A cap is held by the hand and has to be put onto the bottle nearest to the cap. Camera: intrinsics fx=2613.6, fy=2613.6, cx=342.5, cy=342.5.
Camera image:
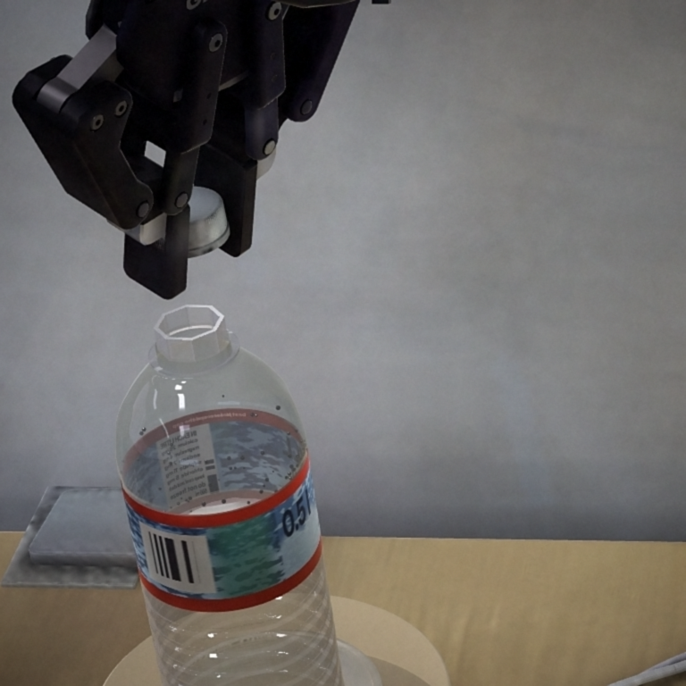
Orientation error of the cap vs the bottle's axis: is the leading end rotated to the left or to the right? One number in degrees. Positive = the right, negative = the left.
0
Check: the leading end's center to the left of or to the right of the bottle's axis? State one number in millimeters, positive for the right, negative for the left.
+4
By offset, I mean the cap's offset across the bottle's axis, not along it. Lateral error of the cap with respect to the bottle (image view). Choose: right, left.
Right
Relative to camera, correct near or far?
Near
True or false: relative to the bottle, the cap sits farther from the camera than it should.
True
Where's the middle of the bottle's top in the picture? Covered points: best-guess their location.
(188, 322)
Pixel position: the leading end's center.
(186, 238)
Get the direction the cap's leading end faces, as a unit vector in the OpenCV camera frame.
[0.12, 0.85, 0.51]
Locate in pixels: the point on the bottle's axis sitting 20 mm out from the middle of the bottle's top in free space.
(179, 269)
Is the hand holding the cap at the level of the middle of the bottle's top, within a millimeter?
No
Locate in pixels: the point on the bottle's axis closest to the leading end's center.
(175, 247)
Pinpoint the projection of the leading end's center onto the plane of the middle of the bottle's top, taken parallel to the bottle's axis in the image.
(199, 312)
